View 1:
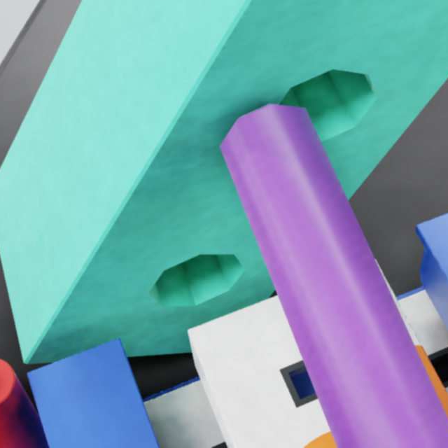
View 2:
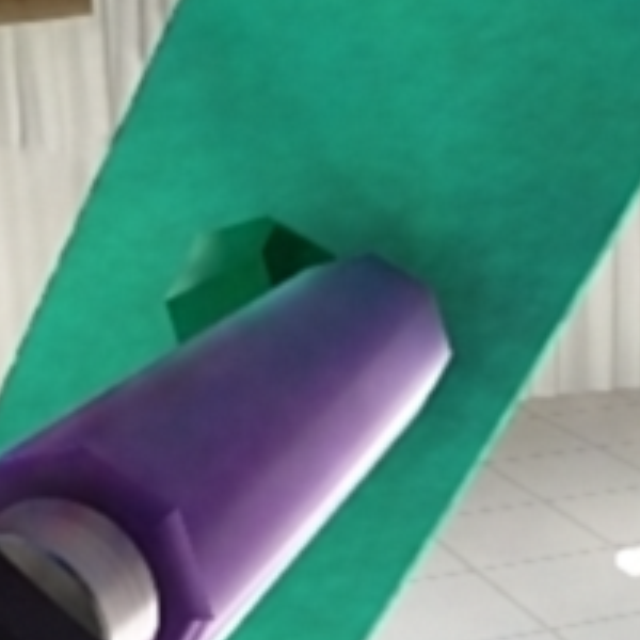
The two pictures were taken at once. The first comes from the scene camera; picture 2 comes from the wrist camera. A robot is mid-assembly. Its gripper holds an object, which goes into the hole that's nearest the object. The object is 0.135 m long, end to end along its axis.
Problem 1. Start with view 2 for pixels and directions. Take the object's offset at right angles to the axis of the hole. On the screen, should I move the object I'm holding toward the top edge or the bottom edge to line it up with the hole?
top
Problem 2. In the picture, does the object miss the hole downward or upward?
It misses downward in the picture.
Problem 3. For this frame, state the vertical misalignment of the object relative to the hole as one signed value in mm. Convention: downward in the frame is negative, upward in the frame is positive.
-0.7 mm
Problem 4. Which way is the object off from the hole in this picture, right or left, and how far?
Right, 13.3 mm
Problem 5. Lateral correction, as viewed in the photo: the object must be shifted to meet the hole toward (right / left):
Left
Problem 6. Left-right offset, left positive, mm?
-13.3 mm
